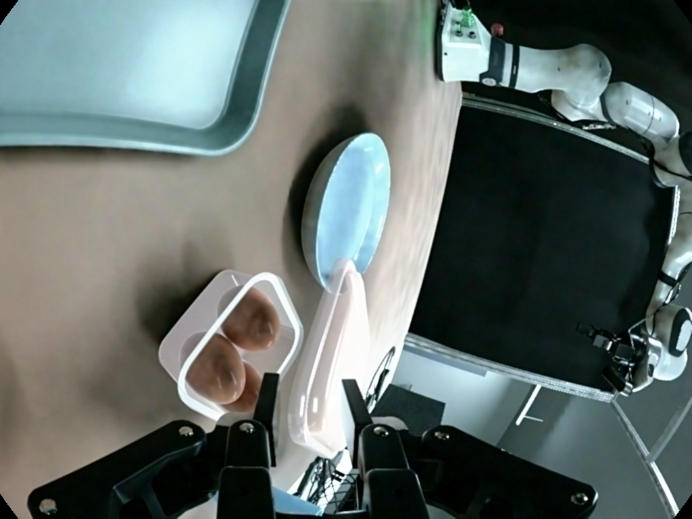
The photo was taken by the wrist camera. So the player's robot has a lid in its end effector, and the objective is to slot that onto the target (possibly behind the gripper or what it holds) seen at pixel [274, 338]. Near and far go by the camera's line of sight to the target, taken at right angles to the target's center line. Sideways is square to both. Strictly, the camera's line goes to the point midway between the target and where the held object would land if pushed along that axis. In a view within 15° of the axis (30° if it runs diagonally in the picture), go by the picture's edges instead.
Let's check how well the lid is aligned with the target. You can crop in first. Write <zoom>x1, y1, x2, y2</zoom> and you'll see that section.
<zoom>220, 230, 500, 510</zoom>
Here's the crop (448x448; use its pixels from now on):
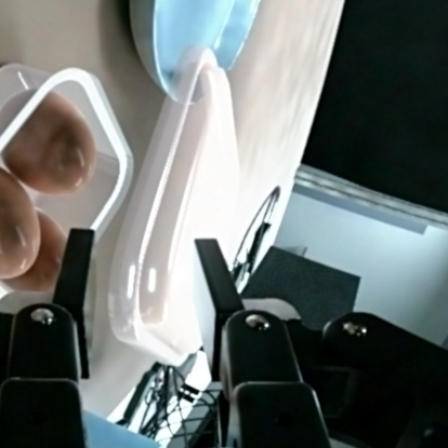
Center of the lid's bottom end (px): (181, 219)
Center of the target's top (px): (86, 174)
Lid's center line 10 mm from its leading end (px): (208, 224)
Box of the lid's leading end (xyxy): [90, 16, 220, 369]
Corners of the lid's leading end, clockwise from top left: (193, 16), (220, 172), (172, 369), (90, 322)
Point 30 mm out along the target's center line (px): (150, 205)
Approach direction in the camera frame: [-0.89, -0.27, 0.38]
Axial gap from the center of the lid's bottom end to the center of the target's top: 43.9 mm
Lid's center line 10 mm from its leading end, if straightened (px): (206, 230)
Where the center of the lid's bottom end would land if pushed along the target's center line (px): (84, 173)

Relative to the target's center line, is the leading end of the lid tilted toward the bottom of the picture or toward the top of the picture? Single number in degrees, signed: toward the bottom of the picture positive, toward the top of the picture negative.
15

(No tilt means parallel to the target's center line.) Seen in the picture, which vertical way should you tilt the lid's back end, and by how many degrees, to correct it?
Down, 15°

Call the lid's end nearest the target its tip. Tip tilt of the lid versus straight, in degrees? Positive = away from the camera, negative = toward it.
-3°

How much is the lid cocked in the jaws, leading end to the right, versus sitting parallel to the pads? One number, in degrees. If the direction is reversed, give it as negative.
-68

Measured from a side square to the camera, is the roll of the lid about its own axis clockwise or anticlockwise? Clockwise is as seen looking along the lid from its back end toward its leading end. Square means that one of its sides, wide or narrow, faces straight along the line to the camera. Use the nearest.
Clockwise
